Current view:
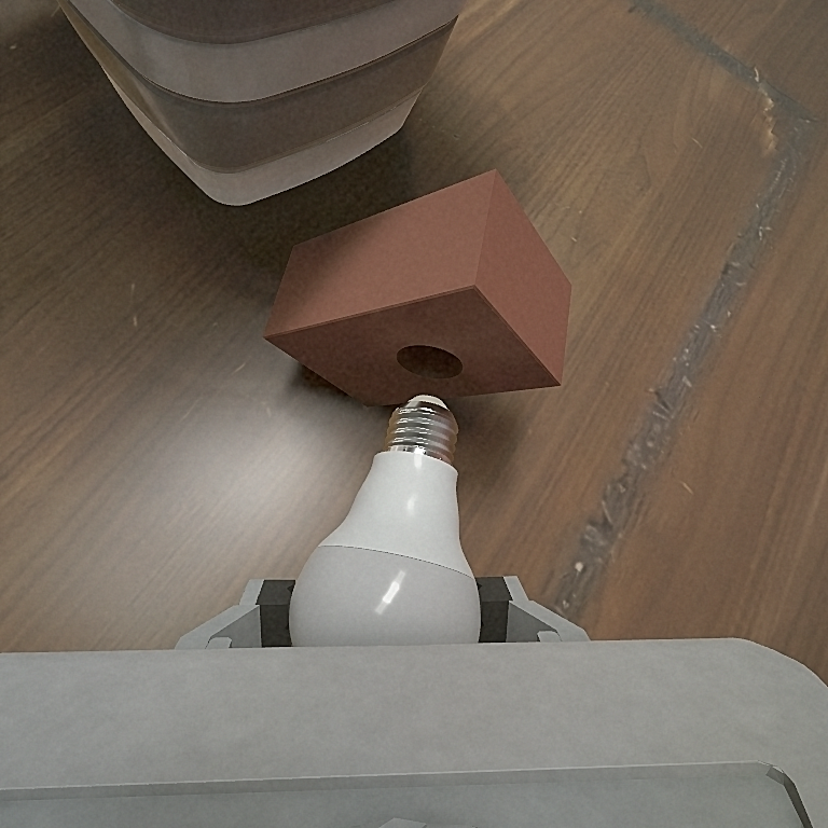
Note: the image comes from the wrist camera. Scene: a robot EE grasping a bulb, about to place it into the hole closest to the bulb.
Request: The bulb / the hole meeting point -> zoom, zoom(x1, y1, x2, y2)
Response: zoom(210, 250, 630, 670)
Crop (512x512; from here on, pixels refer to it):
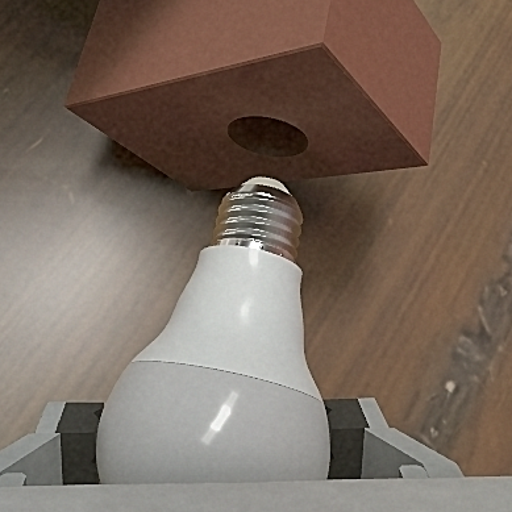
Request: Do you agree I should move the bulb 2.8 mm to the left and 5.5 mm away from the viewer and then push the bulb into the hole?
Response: Yes. It's already straight, so go ahead.
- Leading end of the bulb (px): [268, 179]
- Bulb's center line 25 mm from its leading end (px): [252, 256]
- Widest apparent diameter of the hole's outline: 83 px
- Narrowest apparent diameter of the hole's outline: 38 px
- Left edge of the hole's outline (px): [227, 129]
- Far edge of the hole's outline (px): [264, 155]
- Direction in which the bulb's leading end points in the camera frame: [0.19, -0.90, 0.40]
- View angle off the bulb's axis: 65°
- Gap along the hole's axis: 16.9 mm
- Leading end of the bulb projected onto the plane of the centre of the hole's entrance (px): [277, 131]
